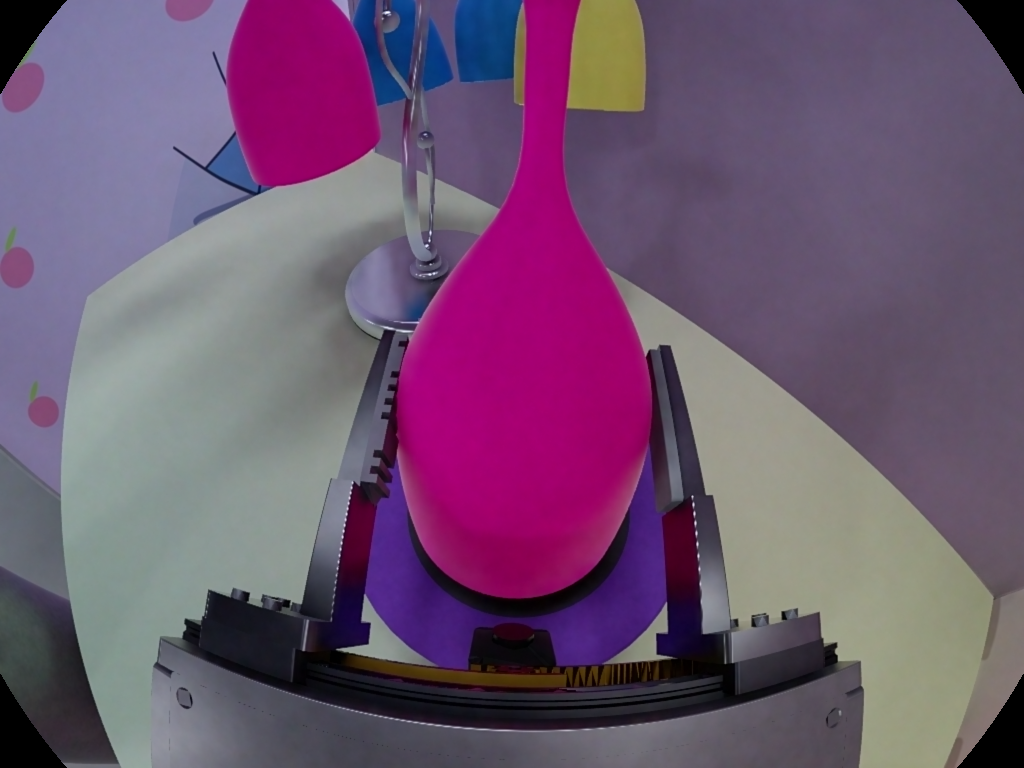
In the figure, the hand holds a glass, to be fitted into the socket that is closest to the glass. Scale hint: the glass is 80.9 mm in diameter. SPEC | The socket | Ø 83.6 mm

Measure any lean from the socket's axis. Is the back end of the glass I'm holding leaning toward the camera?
No.
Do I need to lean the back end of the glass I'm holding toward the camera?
Yes.
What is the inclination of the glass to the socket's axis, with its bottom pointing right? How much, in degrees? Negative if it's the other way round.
-0.3
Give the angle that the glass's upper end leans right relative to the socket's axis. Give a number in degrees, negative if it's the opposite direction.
+0.3
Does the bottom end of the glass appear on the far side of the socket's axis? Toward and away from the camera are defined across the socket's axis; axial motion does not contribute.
No
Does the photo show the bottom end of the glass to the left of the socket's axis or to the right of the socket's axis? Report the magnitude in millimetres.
Left, 1.7 mm
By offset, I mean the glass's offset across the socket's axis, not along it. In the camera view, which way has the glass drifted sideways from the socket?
To the left
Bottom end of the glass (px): (515, 500)
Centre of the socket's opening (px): (519, 505)
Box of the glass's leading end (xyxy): [413, 423, 616, 598]
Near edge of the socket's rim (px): (511, 600)
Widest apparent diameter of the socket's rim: 190 px
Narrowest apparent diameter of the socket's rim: 173 px
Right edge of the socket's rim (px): (614, 510)
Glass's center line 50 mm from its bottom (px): (522, 416)
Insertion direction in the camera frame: [-0.02, 0.63, 0.77]
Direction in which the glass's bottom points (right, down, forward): [-0.03, 0.72, 0.69]
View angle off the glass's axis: 30.0°
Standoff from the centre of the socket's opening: 16.4 mm
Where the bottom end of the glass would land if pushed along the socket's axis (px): (514, 514)
